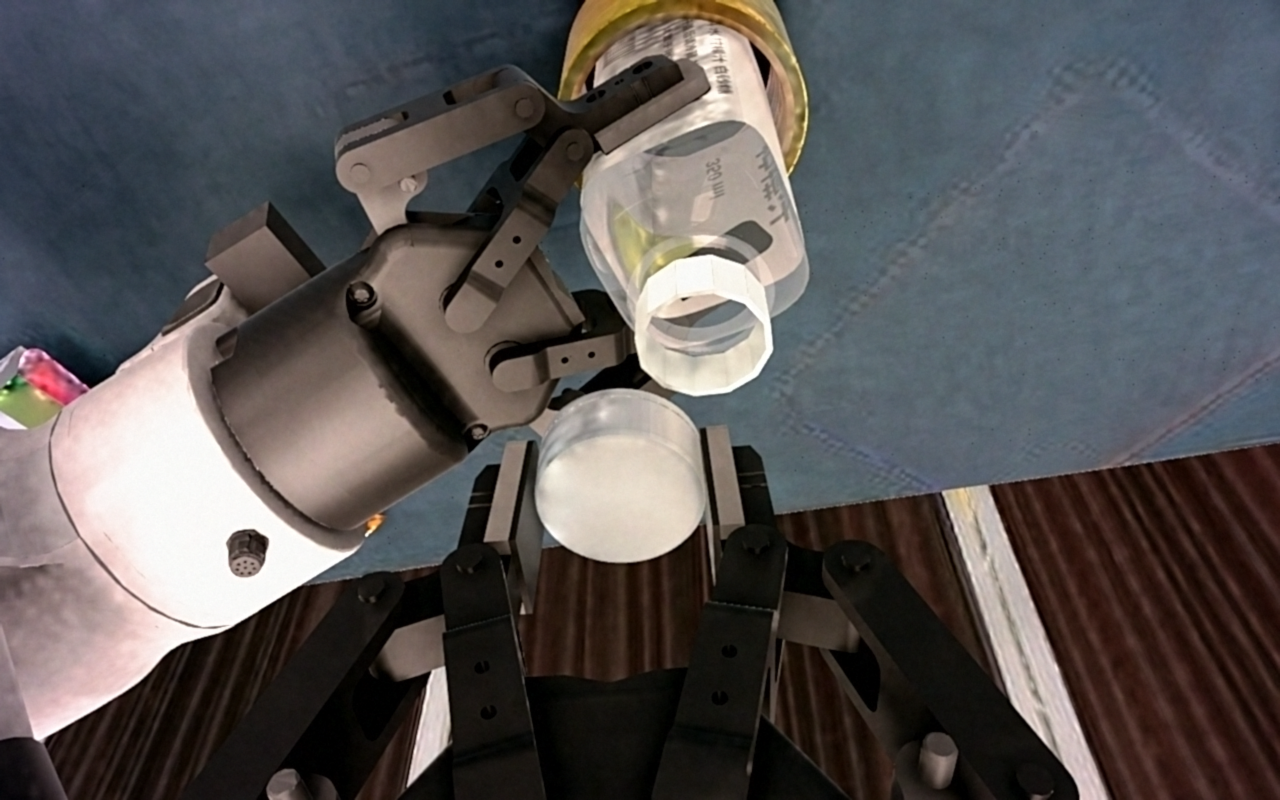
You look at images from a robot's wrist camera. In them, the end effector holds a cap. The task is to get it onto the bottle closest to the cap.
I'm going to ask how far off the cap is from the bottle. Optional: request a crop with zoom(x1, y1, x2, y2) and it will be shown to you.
zoom(440, 200, 940, 700)
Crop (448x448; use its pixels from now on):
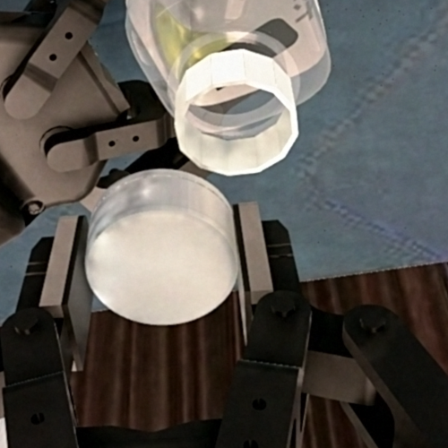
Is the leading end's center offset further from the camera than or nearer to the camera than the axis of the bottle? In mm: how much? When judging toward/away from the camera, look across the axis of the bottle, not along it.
18.4 mm further
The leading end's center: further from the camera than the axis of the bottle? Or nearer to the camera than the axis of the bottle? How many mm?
18.4 mm further
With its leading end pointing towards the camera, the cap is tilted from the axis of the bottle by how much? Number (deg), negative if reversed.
-9
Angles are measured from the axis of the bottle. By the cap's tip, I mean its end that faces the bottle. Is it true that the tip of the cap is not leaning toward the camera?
Yes
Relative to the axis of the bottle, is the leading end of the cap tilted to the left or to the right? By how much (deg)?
1° left
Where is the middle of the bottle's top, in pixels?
(236,130)
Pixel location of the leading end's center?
(162,229)
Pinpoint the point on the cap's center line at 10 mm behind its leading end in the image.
(161,251)
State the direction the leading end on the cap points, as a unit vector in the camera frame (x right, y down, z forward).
[0.00, -0.55, 0.83]
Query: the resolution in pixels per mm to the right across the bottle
3.5
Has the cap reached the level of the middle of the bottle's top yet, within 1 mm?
no
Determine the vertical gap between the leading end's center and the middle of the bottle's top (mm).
20.3
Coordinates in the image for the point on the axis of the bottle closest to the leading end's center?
(240,179)
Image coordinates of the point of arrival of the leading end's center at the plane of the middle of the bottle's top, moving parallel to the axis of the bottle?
(163,179)
